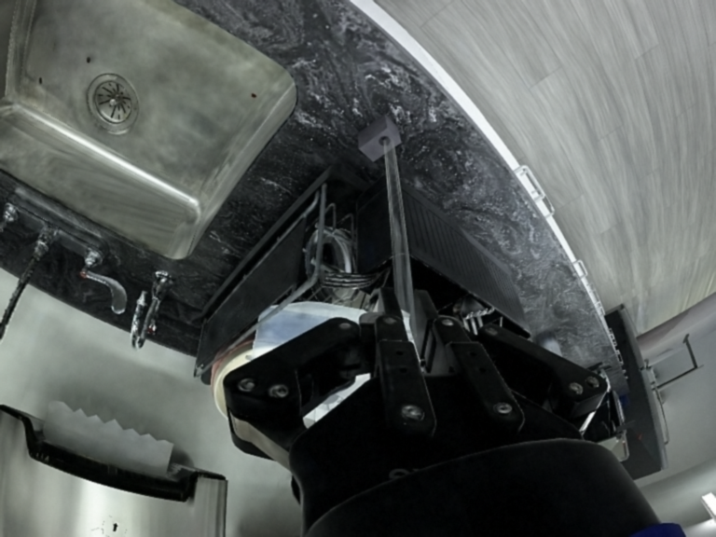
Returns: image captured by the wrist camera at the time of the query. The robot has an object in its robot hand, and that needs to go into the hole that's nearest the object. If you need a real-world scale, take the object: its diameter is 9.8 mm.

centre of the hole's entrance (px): x=384, y=141
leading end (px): x=388, y=141
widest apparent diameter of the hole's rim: 12 px
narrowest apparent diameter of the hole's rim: 10 px
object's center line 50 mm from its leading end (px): x=391, y=167
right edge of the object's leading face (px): x=393, y=141
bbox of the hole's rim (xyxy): [378, 136, 390, 145]
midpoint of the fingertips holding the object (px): x=403, y=305
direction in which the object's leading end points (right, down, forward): [0.03, -0.75, 0.66]
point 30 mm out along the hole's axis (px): x=386, y=157
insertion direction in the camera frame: [-0.01, -0.80, 0.60]
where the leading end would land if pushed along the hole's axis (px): x=388, y=140
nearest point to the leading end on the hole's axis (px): x=384, y=142
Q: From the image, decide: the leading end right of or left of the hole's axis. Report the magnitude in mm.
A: right, 3.9 mm
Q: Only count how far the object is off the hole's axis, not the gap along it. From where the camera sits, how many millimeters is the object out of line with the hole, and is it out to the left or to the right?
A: 3.9 mm, to the right
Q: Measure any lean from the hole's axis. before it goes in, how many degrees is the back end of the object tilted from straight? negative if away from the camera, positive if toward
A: +4.9°
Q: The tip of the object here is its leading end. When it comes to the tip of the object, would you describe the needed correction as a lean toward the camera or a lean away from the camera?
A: Toward
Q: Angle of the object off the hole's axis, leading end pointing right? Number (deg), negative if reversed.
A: 1.2
